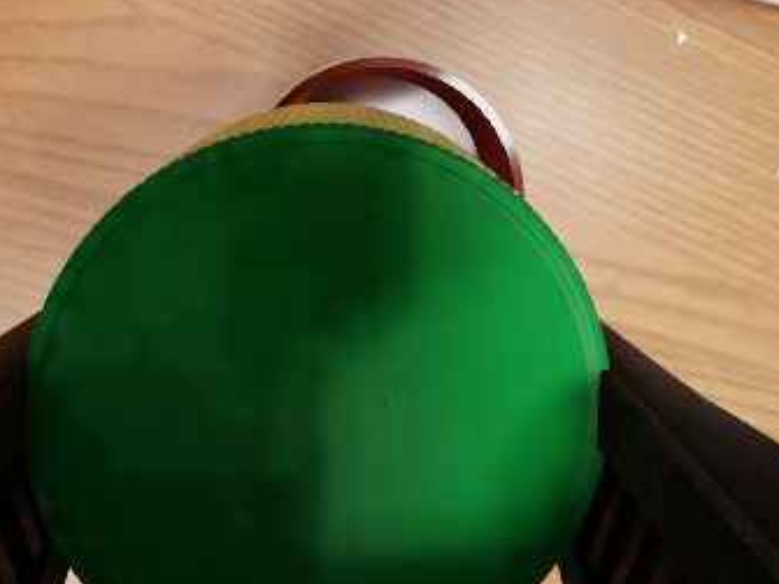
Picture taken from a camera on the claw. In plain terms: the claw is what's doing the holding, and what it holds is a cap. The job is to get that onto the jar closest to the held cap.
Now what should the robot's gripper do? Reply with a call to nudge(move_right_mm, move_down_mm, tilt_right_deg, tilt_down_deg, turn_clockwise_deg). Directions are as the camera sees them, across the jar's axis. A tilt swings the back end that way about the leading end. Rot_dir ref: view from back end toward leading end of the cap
nudge(11.3, -14.4, 0, -5, 0)
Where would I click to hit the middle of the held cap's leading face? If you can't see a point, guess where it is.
(327, 321)
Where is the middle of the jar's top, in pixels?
(383, 199)
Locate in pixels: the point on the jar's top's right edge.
(525, 198)
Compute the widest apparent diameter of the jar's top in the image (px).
288
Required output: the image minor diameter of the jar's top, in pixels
281
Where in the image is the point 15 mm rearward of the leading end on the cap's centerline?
(325, 373)
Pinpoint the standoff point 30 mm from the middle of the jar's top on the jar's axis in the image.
(401, 229)
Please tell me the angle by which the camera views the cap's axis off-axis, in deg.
25
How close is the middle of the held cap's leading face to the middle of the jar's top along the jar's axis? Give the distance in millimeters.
Can't tell exactly from nearly end-on: about 18 to 31 mm. A side view would help.
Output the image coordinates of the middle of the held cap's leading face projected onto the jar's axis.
(399, 226)
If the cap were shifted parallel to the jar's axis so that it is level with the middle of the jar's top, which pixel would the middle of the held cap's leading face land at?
(328, 271)
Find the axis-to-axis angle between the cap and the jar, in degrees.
5
